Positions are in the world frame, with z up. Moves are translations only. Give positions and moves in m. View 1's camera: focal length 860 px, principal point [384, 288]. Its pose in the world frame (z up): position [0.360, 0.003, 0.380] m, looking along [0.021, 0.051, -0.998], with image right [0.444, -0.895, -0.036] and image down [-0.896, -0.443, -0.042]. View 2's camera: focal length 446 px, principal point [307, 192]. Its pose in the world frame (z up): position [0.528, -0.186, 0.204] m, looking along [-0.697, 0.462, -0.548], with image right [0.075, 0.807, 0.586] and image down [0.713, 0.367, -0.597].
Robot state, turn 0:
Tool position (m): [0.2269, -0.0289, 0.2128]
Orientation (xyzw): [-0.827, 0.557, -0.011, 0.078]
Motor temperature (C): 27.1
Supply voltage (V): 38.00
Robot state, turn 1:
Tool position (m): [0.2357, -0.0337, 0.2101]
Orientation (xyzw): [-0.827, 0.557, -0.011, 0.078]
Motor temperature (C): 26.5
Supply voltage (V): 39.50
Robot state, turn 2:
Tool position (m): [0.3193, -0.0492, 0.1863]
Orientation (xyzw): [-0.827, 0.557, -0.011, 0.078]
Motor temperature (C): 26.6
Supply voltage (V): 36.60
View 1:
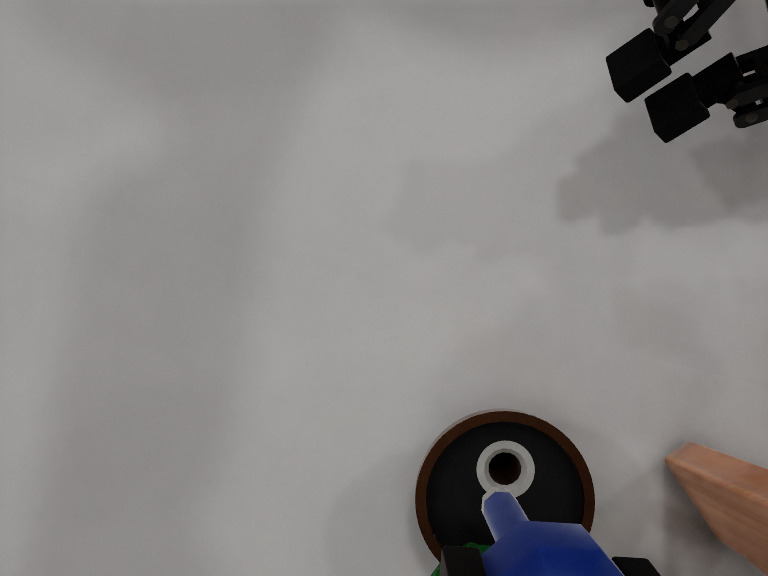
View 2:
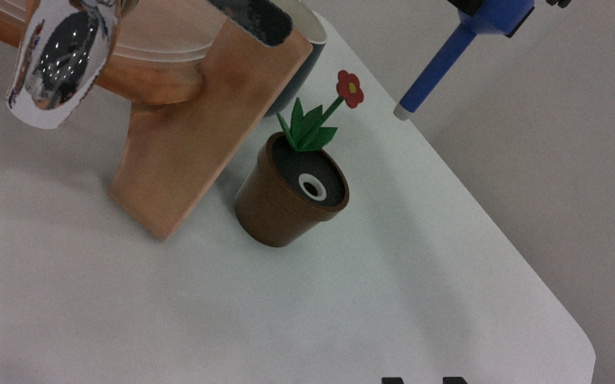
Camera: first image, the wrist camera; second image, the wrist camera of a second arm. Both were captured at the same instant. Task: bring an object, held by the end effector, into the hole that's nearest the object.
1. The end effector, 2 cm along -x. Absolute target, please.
[0.2993, -0.0492, 0.1863]
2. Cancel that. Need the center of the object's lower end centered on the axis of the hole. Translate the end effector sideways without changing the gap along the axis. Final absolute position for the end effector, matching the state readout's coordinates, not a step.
[0.3215, -0.0591, 0.1863]
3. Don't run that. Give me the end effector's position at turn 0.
[0.2269, -0.0289, 0.2128]
